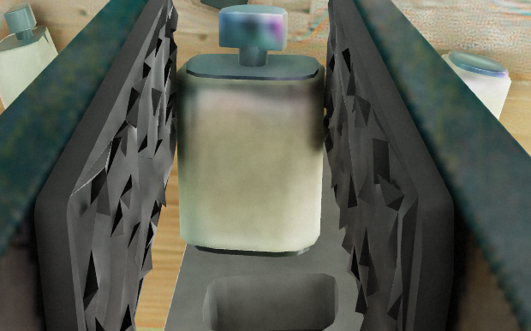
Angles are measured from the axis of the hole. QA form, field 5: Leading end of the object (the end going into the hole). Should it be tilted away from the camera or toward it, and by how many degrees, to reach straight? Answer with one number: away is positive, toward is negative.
4.4°
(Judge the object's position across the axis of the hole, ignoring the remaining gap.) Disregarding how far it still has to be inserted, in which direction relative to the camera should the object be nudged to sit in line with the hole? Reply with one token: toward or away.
away
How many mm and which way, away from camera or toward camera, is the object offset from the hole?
4 mm toward the camera.
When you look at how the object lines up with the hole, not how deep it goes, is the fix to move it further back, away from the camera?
Yes
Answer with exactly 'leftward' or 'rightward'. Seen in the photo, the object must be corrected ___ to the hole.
rightward
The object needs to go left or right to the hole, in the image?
Right
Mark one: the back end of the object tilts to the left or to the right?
right
